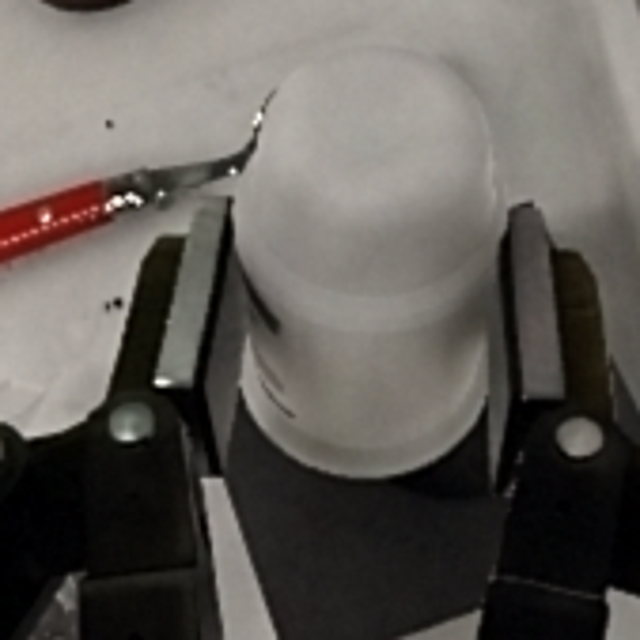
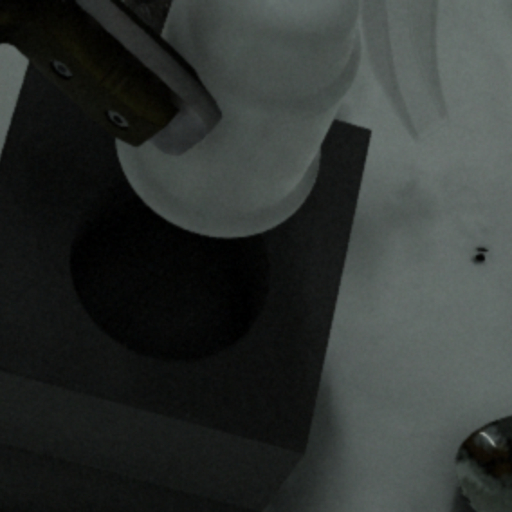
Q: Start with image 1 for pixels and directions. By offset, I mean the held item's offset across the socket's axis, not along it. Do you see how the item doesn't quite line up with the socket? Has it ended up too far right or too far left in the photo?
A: It's ended up too far left.

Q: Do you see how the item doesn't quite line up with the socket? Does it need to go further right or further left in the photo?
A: It needs to go further right.

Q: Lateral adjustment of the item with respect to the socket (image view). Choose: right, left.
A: Right

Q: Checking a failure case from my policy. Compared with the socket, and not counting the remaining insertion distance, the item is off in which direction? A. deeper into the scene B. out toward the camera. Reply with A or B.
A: B
